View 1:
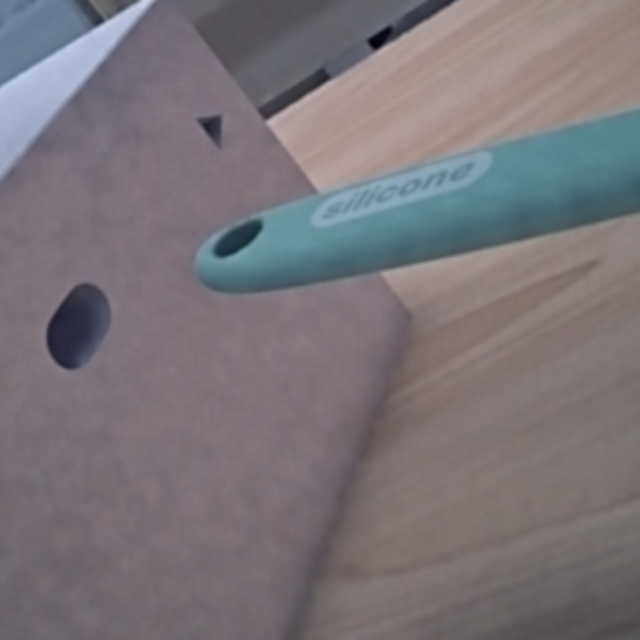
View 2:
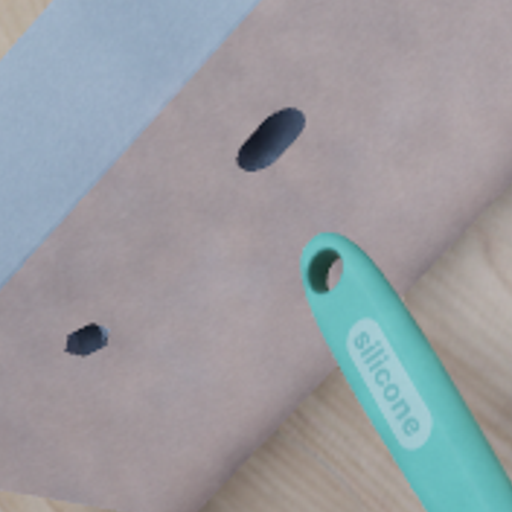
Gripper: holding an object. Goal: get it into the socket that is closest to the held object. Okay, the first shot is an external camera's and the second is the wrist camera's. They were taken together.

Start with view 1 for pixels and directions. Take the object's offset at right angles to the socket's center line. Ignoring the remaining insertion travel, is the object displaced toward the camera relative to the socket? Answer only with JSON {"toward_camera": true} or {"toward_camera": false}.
{"toward_camera": true}

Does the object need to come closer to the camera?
No.

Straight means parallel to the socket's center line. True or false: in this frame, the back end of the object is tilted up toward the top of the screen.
False

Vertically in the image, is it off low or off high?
High

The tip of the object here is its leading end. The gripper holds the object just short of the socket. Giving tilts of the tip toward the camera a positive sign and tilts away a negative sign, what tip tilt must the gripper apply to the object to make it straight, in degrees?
-2°

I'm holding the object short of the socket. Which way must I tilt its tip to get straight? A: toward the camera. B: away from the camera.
B

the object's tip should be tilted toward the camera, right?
no
